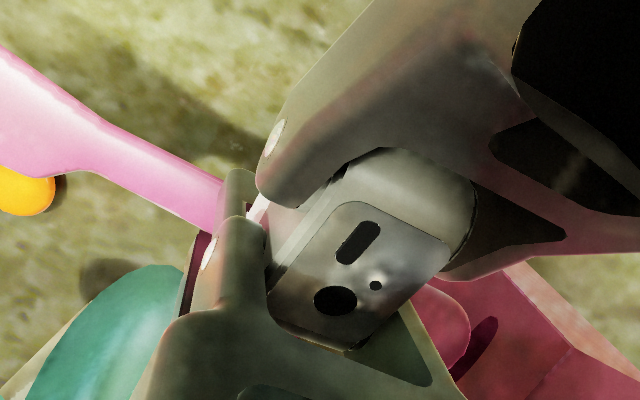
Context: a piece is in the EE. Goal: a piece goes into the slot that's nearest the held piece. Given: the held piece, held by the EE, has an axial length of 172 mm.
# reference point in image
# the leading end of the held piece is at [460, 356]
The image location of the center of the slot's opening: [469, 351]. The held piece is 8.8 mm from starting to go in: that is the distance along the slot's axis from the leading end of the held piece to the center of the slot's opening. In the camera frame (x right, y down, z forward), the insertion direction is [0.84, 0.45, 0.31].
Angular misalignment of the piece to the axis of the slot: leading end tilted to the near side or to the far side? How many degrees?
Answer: 6.6° to the near side
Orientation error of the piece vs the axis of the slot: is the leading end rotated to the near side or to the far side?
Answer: near side
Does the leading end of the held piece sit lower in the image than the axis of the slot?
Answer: yes
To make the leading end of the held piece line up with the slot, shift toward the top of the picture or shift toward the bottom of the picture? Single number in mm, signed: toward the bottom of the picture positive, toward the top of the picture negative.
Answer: -2.2
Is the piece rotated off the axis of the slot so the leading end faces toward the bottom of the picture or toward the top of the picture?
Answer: down
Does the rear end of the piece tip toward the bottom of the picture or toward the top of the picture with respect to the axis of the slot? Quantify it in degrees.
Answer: 4.1° up
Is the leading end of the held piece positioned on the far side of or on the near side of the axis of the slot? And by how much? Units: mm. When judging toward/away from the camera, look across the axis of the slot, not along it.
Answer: 8.5 mm to the near side
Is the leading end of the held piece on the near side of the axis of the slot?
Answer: yes
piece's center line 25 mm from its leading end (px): [376, 308]
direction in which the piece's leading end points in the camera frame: [0.84, 0.51, 0.18]
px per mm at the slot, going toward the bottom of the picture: 3.8
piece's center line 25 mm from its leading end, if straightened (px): [377, 318]
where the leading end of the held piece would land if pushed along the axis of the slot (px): [487, 369]
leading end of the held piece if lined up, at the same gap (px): [444, 338]
